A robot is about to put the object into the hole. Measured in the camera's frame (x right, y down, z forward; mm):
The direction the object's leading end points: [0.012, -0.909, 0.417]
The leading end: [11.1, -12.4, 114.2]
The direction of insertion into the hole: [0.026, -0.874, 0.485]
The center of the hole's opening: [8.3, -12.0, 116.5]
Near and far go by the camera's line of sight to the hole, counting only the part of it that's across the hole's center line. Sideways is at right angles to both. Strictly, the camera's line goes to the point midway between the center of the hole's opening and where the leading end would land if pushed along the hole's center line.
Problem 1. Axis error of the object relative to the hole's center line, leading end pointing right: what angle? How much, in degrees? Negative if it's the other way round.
0

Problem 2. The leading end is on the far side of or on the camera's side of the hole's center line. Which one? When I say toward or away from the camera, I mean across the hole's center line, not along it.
camera's side

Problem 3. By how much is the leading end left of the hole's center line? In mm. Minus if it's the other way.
-3.0

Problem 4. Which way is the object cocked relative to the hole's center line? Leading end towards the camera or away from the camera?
towards
